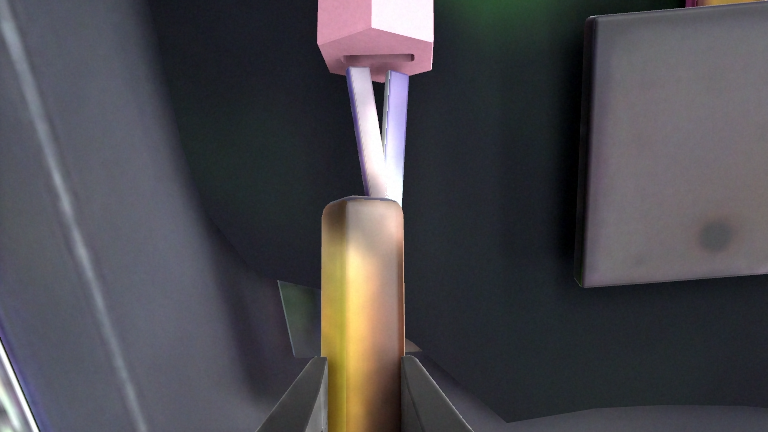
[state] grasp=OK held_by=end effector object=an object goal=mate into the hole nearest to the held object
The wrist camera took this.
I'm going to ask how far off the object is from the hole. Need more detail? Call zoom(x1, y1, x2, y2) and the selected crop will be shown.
zoom(180, 0, 530, 350)
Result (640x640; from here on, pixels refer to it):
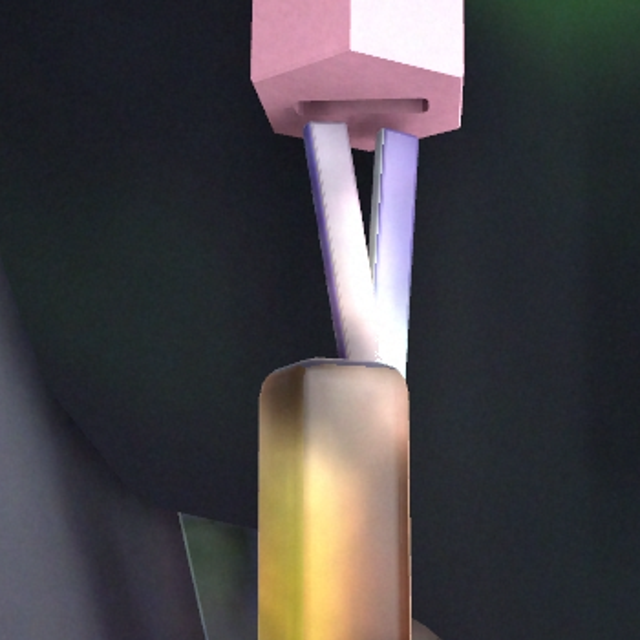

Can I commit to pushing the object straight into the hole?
Not yet. Roll the object 30° anticlockwise, as seen from its back end. Then guide it straight in.

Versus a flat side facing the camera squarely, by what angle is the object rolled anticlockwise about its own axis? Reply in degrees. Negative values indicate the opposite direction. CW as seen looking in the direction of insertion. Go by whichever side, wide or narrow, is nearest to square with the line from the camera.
-26

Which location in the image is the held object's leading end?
(362, 125)

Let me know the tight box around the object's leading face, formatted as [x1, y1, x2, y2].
[301, 109, 420, 139]

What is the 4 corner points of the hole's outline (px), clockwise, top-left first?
(292, 101), (428, 97), (428, 112), (297, 115)

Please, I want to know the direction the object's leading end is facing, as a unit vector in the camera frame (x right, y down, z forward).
[0.00, -0.99, 0.11]

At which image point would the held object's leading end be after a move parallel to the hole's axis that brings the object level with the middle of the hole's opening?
(362, 108)

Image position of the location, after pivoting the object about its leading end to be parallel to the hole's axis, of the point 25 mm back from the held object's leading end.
(360, 301)
